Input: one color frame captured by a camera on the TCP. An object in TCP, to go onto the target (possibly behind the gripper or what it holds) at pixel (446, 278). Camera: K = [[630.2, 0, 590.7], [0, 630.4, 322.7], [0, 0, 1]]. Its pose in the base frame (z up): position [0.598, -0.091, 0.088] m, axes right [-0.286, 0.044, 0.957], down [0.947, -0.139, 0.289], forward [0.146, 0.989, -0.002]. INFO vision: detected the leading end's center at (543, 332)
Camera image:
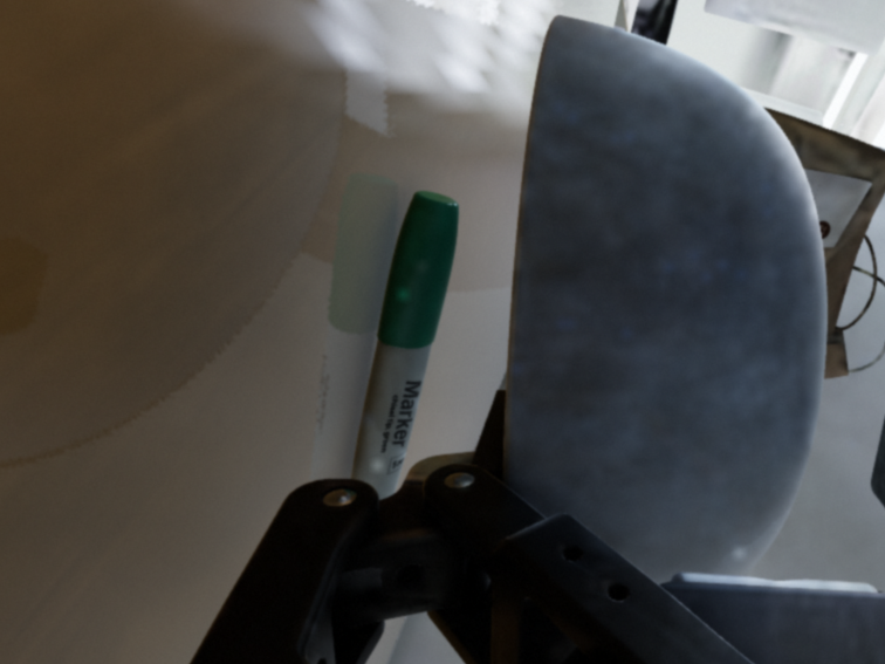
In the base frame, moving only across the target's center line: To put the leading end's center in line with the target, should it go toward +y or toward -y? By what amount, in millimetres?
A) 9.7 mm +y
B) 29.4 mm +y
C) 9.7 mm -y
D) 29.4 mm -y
B
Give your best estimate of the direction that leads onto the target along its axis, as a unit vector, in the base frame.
[0.00, 0.00, -1.00]
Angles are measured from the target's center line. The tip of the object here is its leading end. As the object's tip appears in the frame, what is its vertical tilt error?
Tip tilted down
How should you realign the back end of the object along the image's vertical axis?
Tilt it down
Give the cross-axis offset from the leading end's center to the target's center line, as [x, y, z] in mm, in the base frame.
[-3.0, 29.4, 0.0]
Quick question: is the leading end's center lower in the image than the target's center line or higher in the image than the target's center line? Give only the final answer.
lower
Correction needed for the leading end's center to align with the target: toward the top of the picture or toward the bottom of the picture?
up
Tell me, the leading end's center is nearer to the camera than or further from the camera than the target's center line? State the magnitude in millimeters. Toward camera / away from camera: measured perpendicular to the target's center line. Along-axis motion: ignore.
nearer, 28.5 mm
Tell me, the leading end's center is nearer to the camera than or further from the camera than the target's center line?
nearer
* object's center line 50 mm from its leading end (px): (706, 343)
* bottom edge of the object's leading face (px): (523, 619)
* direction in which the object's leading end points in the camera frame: [-1.00, -0.07, 0.00]
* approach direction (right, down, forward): [-0.96, -0.29, 0.00]
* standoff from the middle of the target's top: 40.2 mm
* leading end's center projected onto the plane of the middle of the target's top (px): (418, 294)
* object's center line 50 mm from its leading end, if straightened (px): (700, 379)
